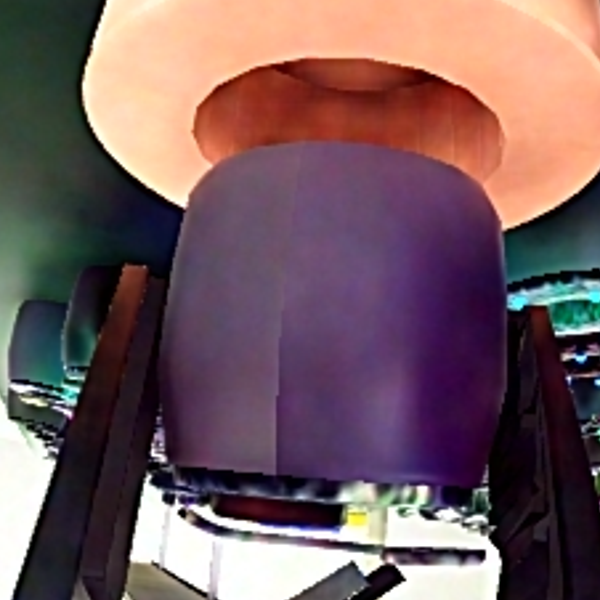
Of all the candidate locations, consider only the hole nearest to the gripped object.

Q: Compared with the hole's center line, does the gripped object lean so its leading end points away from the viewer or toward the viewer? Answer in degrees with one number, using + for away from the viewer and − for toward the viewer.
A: -2.6
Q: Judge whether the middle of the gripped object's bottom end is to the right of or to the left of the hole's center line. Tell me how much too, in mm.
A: 0.0 mm
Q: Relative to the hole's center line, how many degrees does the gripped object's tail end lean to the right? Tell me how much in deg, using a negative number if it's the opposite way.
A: 0.2
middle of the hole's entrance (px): (348, 149)
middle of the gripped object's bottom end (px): (344, 208)
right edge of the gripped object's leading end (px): (492, 216)
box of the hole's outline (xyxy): [192, 57, 504, 214]
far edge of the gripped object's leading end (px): (340, 255)
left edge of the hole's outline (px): (192, 137)
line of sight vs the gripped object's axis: 67.8 degrees
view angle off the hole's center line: 60.9 degrees
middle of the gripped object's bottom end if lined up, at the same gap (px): (343, 206)
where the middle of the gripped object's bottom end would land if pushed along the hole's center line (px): (348, 151)
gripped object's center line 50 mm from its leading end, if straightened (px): (317, 523)
